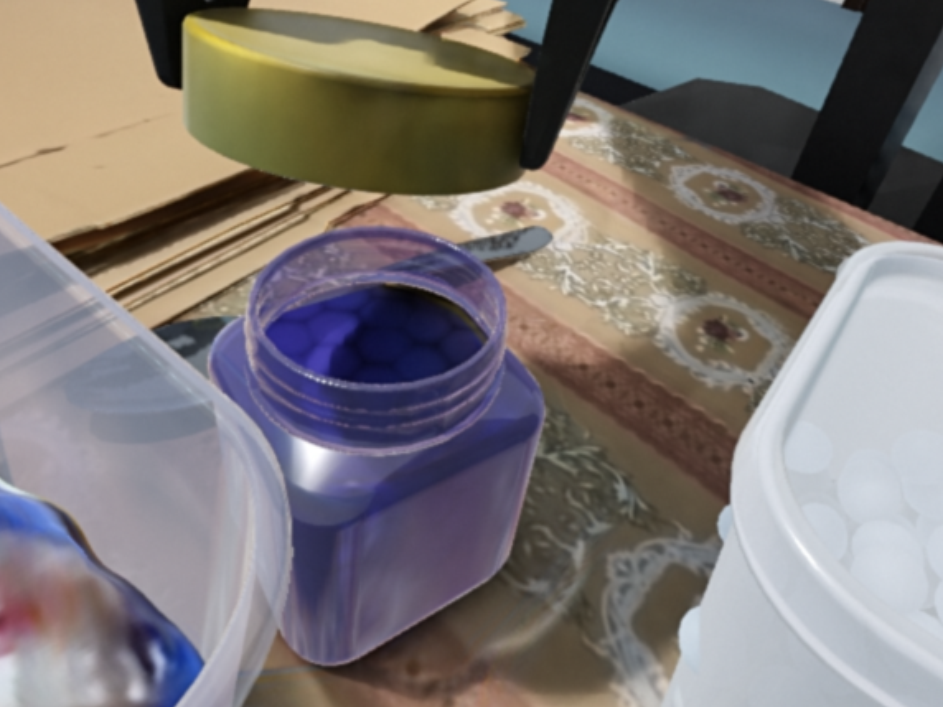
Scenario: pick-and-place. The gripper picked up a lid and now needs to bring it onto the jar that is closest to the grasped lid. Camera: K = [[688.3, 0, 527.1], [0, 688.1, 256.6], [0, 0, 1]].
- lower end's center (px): [366, 135]
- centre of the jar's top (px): [382, 296]
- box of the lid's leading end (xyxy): [182, 91, 526, 196]
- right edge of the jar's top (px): [506, 298]
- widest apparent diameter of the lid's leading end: 348 px
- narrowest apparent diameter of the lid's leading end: 94 px
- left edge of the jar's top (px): [248, 293]
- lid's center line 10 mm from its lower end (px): [372, 77]
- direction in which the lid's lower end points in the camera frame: [-0.20, 0.90, 0.39]
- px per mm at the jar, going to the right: 5.0
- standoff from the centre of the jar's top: 36.5 mm
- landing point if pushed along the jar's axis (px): [362, 296]
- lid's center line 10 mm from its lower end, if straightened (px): [367, 80]
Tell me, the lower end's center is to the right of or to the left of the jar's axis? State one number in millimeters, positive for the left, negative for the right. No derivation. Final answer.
4.1
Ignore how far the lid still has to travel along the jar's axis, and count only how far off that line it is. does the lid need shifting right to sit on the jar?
yes
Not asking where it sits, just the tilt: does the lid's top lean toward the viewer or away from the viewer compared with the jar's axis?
away
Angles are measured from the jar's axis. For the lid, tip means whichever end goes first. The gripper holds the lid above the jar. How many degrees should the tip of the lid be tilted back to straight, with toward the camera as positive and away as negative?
-12°
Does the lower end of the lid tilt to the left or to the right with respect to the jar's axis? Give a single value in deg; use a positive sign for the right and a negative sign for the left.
-4
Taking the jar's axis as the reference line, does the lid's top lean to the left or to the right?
right
